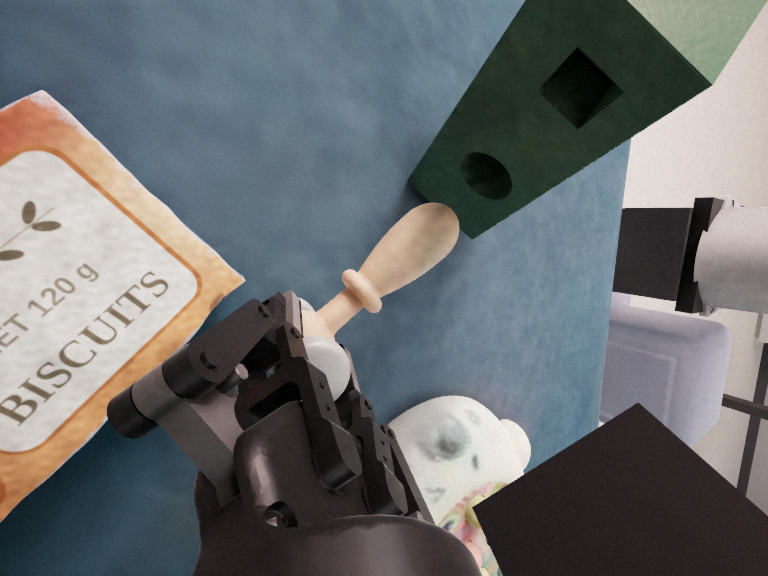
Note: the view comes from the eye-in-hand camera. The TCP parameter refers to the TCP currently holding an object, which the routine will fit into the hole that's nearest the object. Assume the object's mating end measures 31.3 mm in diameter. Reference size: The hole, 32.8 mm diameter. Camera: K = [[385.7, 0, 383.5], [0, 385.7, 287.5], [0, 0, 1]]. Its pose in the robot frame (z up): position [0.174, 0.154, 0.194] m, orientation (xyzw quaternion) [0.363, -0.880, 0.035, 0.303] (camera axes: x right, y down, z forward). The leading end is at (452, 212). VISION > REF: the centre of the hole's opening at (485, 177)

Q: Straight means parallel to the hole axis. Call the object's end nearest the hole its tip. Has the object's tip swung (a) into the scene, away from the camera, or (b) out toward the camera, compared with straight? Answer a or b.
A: b
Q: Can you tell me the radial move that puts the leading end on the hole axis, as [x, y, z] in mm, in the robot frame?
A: [1.1, 0.0, 4.6]
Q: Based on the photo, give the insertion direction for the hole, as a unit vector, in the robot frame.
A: [0.00, -1.00, 0.00]
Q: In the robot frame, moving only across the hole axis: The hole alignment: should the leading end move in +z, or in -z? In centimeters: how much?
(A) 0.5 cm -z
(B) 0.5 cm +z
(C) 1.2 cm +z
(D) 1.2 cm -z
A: B
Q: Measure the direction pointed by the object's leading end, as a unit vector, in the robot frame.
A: [-0.05, -0.98, 0.20]
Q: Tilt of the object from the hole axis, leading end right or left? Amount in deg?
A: 9 deg right
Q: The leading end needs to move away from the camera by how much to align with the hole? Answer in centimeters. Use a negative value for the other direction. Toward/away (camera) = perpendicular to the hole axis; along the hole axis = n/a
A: -0.4
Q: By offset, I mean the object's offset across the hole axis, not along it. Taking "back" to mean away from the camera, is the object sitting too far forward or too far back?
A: too far back
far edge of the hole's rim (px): (473, 190)
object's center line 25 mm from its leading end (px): (418, 241)
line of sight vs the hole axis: 52 deg
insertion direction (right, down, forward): [0.62, -0.73, 0.28]
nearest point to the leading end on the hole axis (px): (457, 211)
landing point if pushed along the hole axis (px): (480, 179)
